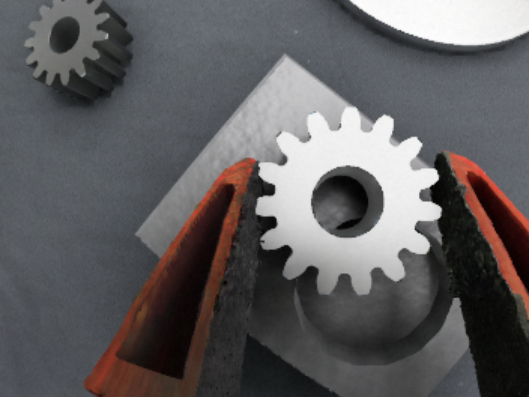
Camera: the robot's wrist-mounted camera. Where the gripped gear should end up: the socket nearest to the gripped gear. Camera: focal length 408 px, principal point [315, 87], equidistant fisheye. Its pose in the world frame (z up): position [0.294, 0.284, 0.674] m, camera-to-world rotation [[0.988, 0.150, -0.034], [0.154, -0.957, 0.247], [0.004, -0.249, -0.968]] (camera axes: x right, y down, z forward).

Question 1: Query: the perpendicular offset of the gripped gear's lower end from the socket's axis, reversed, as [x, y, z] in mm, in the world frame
[14.3, -25.1, 0.0]
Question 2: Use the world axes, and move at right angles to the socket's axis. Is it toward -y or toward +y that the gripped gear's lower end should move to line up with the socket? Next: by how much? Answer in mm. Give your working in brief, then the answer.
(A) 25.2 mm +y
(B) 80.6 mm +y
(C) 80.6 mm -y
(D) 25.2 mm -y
Move to the right ≈ 10.2 mm, along [0.99, 0.15, 0.00]
Move toward the bottom of the picture ≈ 27.0 mm, along [0.15, -0.99, 0.00]
y: 10.2 × 0.15 + 27.0 × -0.99 = -25.2 mm
Final answer: D
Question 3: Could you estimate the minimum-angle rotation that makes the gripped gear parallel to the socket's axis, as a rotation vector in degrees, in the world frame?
[2, 0, 0]
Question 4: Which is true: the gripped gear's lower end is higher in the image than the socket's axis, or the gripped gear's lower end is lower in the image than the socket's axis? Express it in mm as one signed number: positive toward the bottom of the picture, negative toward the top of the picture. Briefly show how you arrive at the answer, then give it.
Leading end at [340, 202], socket at [376, 294]
Gap along the axis ≈ 1.8 mm
Pushed straight in, it lands at [340, 202]
Its miss has a component of 93.4 px toward the top of the picture
Scale that way ≈ 3.46 px/mm
Offset = 93.4 / 3.46 = 27.0 mm
Final answer: -27.0
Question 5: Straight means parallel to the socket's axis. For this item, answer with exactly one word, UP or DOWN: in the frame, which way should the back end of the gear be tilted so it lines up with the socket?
DOWN
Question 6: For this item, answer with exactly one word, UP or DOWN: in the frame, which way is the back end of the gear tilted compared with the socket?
UP
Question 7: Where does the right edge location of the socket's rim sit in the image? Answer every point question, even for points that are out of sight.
[454, 287]
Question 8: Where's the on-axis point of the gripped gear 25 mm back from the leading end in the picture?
[347, 201]
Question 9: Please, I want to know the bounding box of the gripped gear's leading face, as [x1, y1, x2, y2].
[264, 127, 415, 277]
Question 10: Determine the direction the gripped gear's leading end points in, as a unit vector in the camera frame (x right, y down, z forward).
[0.00, 0.28, 0.96]
